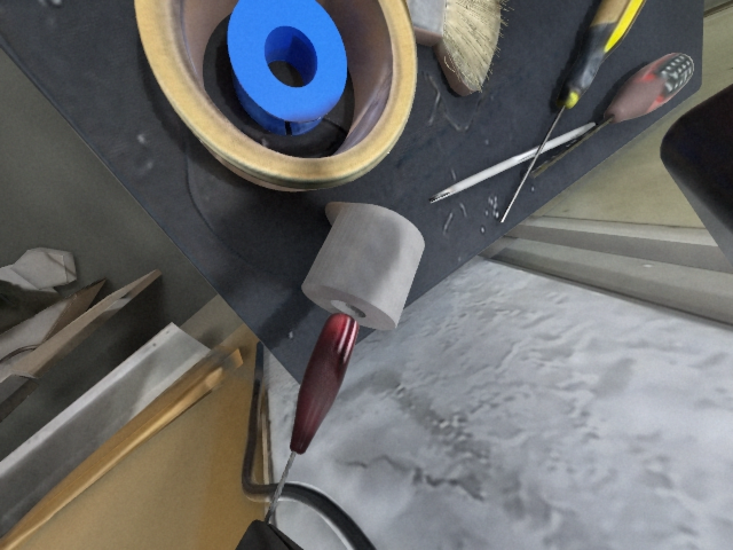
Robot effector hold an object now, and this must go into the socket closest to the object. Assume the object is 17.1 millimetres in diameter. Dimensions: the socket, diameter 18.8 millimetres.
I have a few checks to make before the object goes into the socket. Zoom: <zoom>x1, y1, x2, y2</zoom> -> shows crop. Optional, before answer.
<zoom>200, 280, 370, 450</zoom>
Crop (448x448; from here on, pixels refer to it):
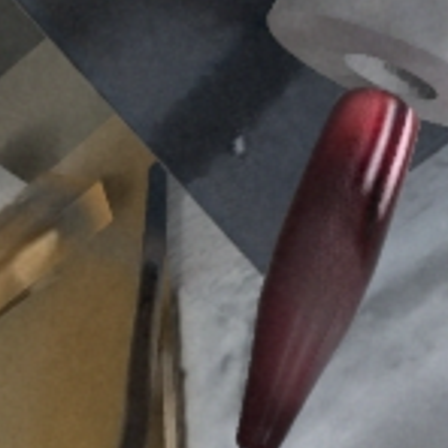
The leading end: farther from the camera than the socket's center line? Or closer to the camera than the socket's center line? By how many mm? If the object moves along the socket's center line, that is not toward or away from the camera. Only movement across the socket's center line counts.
Can't tell exactly from this view: somewhere between 1.0 mm farther and 11.0 mm farther. I'd look again from closer, or from another side.
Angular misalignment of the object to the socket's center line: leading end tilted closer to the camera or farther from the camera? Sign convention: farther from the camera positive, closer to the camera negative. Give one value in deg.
+20
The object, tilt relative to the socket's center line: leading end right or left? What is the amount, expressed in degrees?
left, 2°
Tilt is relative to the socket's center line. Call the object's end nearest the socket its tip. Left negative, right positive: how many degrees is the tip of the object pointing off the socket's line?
-2°
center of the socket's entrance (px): [390, 77]
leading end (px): [381, 104]
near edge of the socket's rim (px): [395, 65]
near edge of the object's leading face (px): [389, 85]
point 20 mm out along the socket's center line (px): [346, 179]
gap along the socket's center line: 4.7 mm
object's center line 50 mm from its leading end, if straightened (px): [260, 384]
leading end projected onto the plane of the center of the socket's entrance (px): [391, 81]
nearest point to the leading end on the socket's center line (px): [380, 100]
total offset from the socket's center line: 2.9 mm
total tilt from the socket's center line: 20°
